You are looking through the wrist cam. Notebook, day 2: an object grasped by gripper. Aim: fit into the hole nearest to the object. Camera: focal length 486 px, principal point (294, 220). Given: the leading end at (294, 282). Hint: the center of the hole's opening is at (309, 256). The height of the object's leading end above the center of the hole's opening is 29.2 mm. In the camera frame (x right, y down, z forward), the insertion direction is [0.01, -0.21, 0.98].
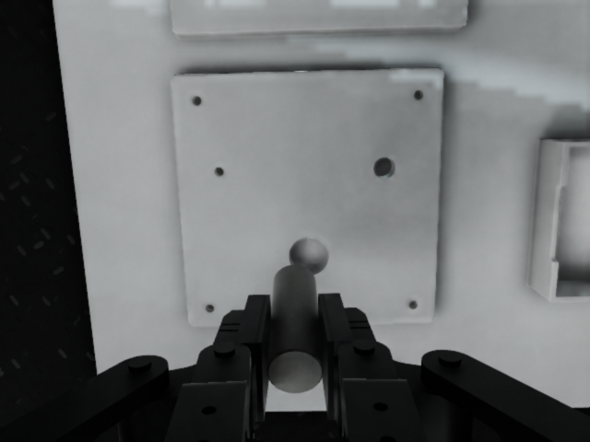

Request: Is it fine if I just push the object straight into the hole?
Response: No. Swing the object's rear end 12° toward the camera, pivoting on its leading end. Move the object 6 mm right and 2 mm toward the camera. Then guide it straight in.
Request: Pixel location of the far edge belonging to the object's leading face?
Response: (294, 300)
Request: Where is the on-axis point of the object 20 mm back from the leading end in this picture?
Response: (294, 313)
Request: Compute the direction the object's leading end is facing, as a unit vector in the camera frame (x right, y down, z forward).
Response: [0.00, -0.40, 0.92]
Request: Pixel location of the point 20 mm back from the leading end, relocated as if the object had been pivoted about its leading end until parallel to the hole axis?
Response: (293, 302)
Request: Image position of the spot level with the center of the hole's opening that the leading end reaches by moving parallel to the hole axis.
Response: (295, 260)
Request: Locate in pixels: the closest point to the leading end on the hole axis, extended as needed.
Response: (310, 278)
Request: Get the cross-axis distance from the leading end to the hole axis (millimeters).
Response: 6
